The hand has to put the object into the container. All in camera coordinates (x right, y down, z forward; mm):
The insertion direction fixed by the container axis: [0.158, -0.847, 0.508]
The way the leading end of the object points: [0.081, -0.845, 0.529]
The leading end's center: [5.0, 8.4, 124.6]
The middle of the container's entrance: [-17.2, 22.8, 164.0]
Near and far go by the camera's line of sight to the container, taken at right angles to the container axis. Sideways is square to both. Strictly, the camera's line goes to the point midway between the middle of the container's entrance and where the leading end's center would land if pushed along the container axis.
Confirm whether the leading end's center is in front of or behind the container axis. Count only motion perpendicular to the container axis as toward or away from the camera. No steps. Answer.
In front
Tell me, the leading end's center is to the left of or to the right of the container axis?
Right
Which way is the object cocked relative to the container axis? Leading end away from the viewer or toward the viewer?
Away
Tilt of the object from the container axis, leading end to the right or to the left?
Left
